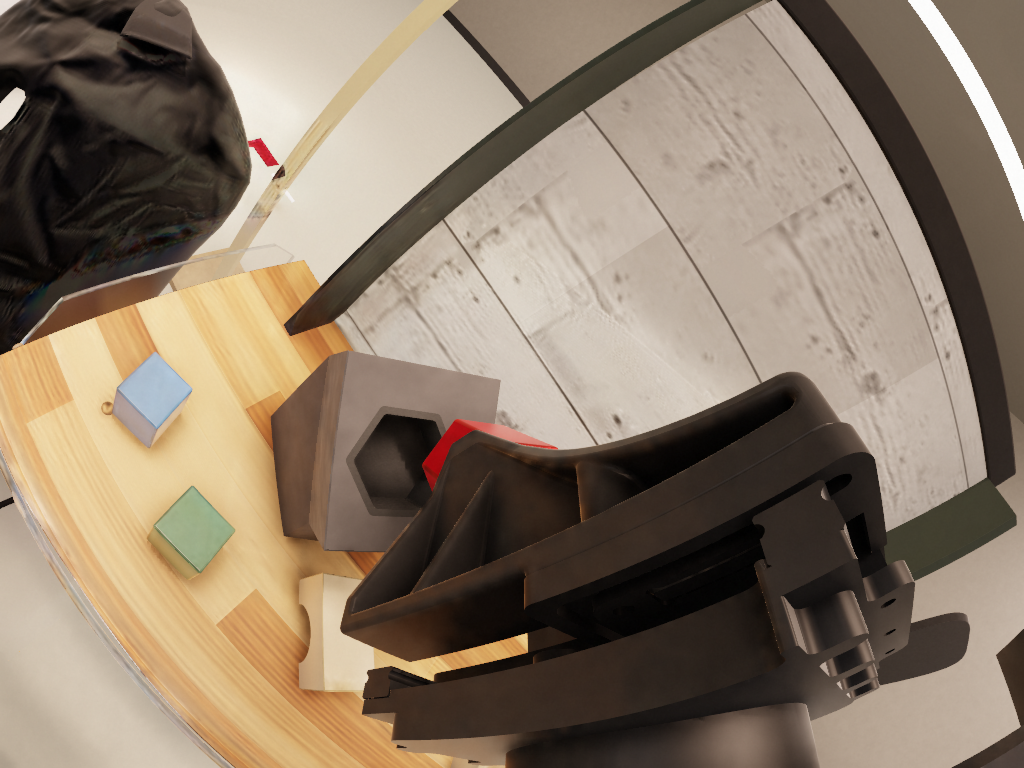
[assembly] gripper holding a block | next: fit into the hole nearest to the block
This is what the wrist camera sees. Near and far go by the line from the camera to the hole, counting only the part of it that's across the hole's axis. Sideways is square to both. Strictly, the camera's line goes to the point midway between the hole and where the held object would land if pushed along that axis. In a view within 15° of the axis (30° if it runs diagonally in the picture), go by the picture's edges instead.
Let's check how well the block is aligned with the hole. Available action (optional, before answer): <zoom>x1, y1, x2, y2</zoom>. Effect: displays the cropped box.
<zoom>320, 310, 600, 590</zoom>
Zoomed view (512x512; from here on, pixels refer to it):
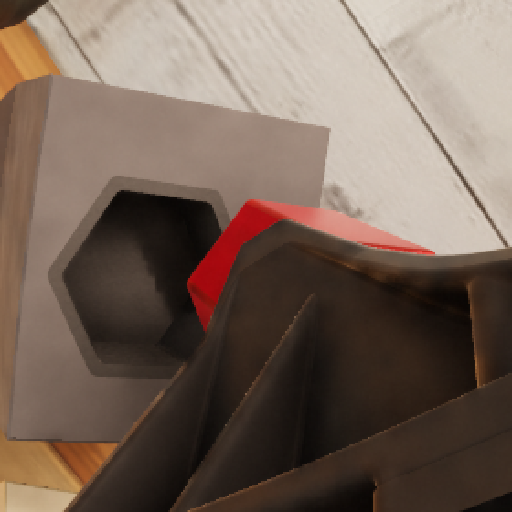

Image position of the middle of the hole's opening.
[155, 281]

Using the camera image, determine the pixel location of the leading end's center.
[277, 287]

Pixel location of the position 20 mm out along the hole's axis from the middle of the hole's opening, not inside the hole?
[187, 296]

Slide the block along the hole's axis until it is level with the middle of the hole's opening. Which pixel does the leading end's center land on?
[228, 271]

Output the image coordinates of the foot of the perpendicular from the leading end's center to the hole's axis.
[197, 300]

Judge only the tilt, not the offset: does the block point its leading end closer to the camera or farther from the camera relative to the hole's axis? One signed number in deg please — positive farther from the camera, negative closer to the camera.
2

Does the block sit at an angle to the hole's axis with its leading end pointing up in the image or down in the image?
Up

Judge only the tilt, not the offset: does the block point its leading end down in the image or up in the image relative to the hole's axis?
Up

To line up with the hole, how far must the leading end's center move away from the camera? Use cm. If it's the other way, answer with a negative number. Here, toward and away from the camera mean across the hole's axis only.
-1.68

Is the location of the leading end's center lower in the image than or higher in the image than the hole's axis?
Higher
